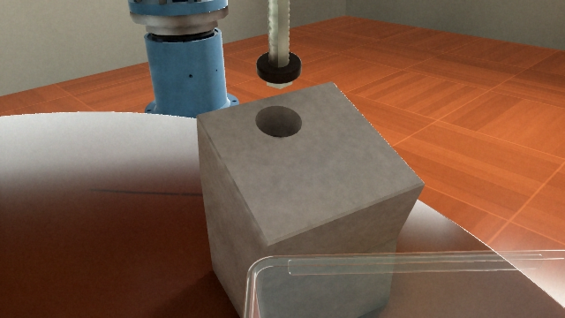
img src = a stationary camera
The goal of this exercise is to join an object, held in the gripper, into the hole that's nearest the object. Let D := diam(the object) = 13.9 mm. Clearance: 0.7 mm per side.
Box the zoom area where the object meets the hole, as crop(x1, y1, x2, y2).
crop(190, 0, 390, 200)
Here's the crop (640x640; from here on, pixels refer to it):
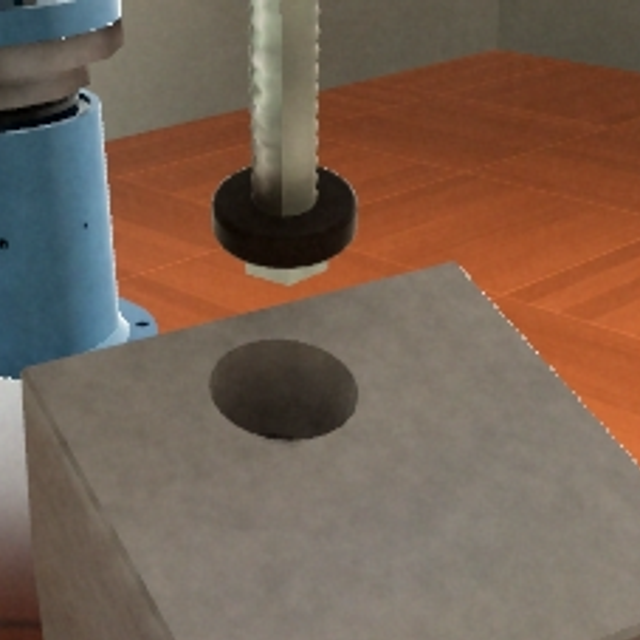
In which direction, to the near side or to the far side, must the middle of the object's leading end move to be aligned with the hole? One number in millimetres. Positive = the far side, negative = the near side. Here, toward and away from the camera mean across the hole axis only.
-6
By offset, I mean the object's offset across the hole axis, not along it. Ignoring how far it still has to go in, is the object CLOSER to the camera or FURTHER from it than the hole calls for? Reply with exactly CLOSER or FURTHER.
FURTHER
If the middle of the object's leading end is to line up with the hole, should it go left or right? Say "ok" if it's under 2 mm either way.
ok
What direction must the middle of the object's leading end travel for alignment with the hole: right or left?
Right
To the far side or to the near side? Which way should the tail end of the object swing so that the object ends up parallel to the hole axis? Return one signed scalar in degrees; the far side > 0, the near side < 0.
-1
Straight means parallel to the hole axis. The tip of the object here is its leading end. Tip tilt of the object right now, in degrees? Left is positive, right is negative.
-6°
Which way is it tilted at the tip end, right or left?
right
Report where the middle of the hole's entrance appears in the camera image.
(284, 388)
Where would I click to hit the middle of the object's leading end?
(284, 259)
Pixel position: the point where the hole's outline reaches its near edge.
(278, 440)
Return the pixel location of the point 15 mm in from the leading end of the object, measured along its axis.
(284, 121)
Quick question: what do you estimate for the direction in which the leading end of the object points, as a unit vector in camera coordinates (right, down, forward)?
[0.00, 0.70, 0.72]
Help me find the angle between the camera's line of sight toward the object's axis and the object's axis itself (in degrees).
55
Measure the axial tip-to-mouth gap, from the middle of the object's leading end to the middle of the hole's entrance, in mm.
11
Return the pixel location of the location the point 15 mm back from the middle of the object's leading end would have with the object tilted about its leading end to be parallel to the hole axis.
(300, 124)
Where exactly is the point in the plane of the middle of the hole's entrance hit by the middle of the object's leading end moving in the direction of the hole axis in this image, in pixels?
(274, 348)
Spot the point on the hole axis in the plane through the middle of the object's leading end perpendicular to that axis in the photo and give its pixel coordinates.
(295, 298)
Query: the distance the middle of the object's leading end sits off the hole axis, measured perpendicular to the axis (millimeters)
6
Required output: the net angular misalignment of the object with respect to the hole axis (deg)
6
